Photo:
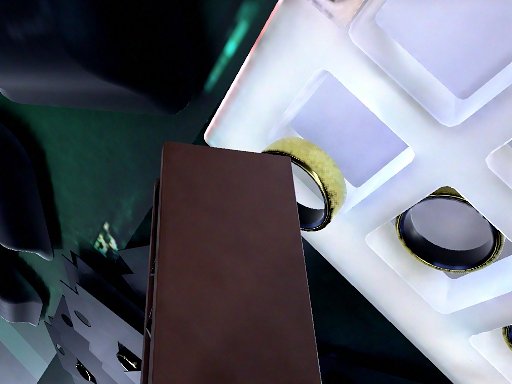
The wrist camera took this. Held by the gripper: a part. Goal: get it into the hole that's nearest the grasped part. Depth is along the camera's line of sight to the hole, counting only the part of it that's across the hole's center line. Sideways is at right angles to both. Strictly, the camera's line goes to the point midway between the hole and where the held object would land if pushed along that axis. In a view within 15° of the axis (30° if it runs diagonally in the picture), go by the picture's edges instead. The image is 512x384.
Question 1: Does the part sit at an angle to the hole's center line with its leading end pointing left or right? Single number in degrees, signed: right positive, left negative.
1
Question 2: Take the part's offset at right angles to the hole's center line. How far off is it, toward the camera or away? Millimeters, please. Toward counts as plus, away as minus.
-9.2 mm
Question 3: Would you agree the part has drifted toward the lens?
No
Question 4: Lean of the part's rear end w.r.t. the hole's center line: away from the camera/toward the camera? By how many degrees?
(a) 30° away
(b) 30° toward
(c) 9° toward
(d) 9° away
d
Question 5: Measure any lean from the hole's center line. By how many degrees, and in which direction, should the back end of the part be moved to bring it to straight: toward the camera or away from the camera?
9°, toward the camera
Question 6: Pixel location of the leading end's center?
(305, 177)
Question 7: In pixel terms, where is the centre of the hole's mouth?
(331, 148)
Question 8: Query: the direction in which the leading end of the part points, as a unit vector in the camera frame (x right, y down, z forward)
[0.61, -0.57, 0.55]
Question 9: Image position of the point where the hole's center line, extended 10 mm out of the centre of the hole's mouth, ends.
(312, 168)
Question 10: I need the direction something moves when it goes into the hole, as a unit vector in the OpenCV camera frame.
[0.54, -0.51, 0.67]
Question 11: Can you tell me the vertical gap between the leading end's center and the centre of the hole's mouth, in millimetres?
3.3
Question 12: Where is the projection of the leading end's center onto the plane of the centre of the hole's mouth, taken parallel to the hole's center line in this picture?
(311, 170)
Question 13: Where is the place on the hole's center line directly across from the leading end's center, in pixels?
(325, 154)
